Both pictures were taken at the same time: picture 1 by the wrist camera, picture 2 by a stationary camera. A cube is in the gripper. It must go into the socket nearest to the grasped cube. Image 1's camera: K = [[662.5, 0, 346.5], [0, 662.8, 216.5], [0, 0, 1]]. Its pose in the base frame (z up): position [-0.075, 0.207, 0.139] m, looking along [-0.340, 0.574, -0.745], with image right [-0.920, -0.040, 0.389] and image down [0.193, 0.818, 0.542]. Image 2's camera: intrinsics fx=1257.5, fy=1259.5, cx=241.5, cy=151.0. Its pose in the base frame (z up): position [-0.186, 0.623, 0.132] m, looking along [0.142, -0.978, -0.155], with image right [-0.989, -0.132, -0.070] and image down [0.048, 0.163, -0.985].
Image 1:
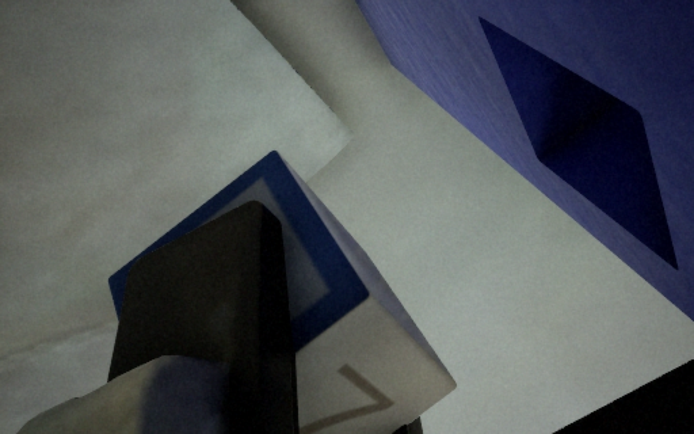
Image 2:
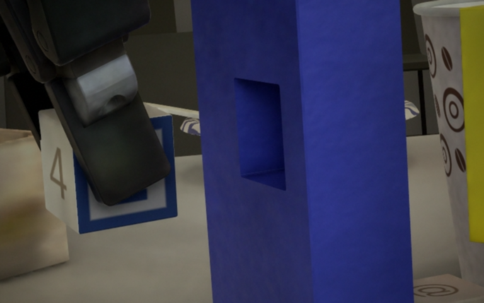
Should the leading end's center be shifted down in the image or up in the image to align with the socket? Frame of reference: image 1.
Down
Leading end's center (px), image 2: [155, 155]
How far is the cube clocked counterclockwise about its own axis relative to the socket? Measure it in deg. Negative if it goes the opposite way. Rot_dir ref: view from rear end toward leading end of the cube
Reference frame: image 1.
-5
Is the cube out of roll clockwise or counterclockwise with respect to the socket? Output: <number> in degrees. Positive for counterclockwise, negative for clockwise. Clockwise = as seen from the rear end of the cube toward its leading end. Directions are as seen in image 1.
-5
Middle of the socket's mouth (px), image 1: [576, 141]
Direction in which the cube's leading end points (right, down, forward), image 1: [0.79, -0.61, -0.04]
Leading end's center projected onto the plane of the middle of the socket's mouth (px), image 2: [256, 141]
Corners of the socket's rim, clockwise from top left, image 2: [233, 77], [279, 84], [286, 191], [240, 176]
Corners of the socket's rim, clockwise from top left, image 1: [476, 14], [640, 112], [679, 272], [538, 159]
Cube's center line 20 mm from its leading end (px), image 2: [91, 165]
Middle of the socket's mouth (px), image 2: [259, 132]
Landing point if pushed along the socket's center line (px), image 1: [559, 122]
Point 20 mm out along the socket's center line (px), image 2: [198, 141]
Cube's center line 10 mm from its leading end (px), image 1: [311, 311]
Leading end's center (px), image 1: [368, 267]
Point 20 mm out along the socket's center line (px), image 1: [459, 230]
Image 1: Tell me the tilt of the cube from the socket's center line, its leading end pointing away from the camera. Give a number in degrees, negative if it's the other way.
-1
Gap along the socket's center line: 0.0331 m
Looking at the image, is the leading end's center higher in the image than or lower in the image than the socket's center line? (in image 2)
Lower
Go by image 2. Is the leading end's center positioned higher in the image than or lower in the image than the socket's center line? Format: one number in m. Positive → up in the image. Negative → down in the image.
-0.0025
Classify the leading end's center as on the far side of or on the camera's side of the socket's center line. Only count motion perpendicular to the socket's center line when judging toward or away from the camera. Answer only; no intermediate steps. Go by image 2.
Far side
